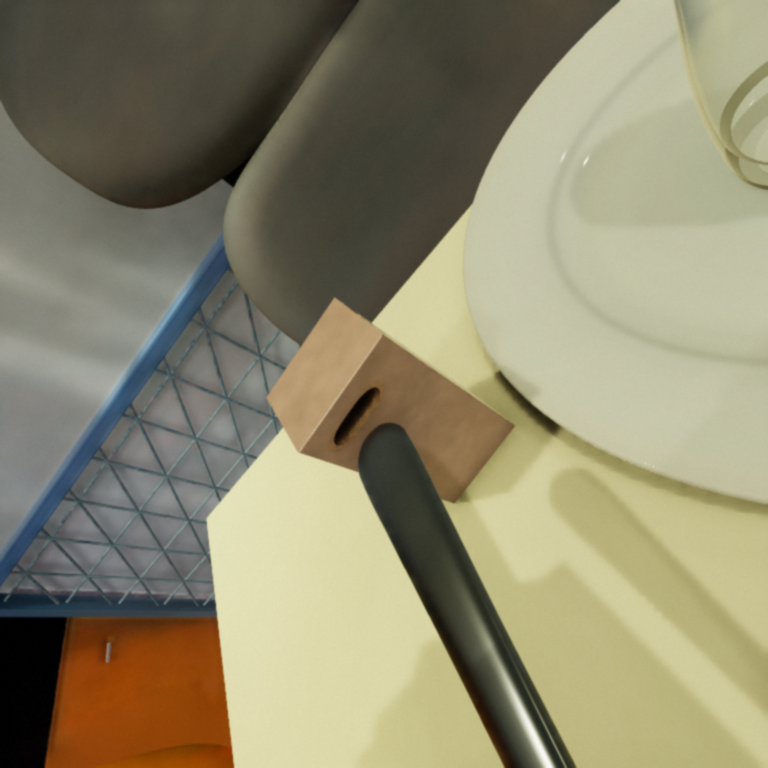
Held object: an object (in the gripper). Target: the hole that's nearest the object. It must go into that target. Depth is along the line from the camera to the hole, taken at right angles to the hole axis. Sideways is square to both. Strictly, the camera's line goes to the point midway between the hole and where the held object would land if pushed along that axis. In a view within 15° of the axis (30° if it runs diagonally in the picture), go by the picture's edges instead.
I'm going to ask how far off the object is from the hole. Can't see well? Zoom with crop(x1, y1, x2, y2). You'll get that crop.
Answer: crop(290, 310, 670, 690)
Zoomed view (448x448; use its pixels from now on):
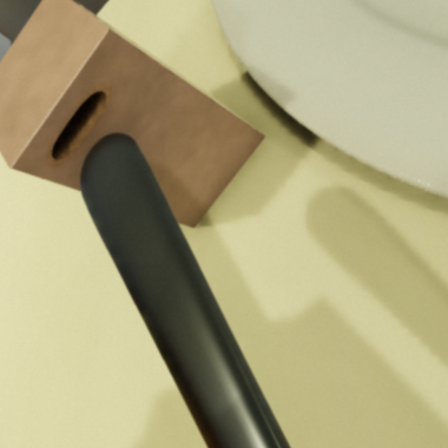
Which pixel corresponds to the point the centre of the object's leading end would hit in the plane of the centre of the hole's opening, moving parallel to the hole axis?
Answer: [76, 122]
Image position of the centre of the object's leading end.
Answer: [95, 144]
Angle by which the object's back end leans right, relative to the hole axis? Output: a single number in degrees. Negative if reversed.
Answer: -9
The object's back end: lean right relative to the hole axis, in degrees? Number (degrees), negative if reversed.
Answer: -9
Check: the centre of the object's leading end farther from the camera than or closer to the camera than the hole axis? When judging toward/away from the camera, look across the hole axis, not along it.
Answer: Closer
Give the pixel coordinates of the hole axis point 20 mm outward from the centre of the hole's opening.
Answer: [113, 166]
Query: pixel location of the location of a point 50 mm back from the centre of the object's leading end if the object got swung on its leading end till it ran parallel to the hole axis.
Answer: [216, 287]
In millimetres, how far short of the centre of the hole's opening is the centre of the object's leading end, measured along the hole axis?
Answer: 11.8 mm
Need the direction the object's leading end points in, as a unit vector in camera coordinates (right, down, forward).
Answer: [-0.35, -0.53, 0.77]
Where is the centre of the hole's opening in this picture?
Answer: [79, 126]
